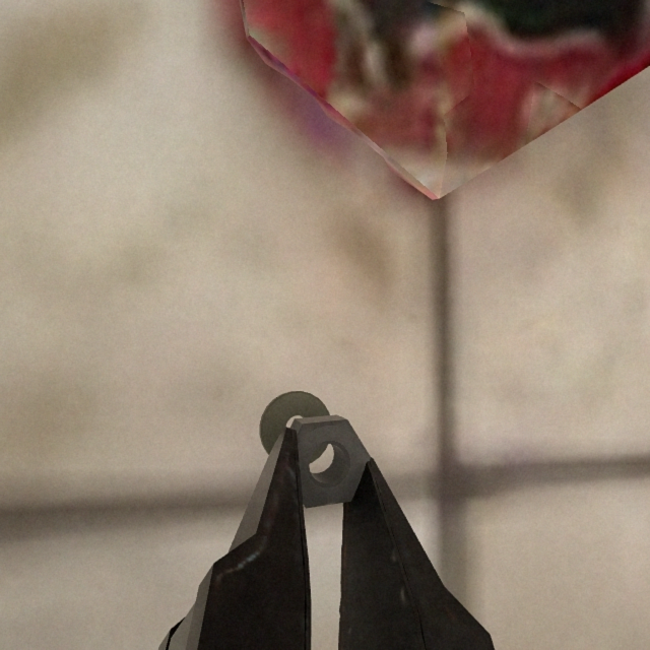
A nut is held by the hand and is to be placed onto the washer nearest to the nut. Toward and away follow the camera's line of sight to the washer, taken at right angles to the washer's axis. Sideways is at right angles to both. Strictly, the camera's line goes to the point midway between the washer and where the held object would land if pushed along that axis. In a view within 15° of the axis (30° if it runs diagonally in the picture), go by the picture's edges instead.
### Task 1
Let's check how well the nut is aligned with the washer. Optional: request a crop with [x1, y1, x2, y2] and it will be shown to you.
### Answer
[210, 340, 440, 570]
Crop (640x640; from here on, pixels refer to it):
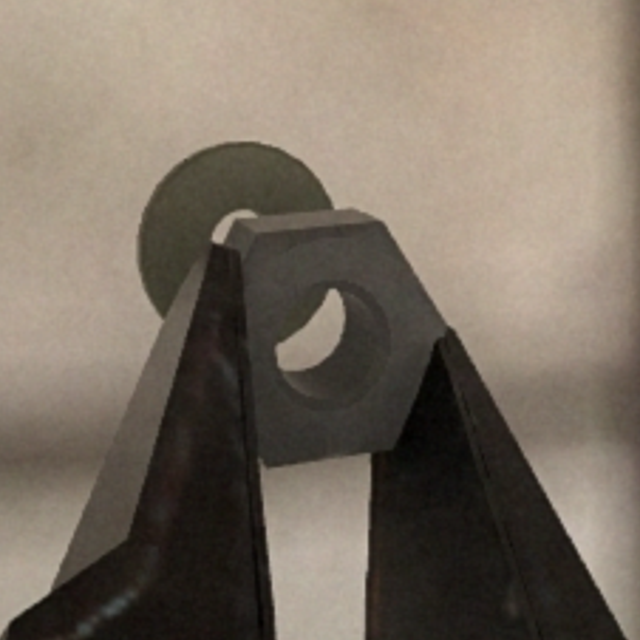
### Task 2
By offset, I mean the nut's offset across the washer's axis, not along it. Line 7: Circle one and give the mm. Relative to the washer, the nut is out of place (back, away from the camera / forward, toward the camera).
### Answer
Back, away from the camera, 3 mm
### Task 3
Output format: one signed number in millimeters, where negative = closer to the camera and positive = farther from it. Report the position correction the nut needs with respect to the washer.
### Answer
-3
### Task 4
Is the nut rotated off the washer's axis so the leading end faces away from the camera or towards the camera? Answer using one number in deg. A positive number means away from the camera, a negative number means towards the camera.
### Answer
1.5
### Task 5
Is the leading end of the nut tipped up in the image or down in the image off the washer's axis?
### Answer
Up
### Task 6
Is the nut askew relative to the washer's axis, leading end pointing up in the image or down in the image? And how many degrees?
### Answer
6.0 degrees up
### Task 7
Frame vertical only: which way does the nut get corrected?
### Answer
Toward the top
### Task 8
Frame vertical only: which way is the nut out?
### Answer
Toward the bottom
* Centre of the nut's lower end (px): [295, 318]
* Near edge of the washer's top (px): [147, 216]
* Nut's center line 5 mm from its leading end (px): [316, 334]
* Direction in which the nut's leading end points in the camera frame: [-0.30, 0.05, 0.95]
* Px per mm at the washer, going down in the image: 13.4
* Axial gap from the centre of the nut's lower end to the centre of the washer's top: 8 mm
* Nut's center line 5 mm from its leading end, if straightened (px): [320, 327]
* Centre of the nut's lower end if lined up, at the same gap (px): [278, 254]
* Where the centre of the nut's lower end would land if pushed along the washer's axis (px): [260, 305]
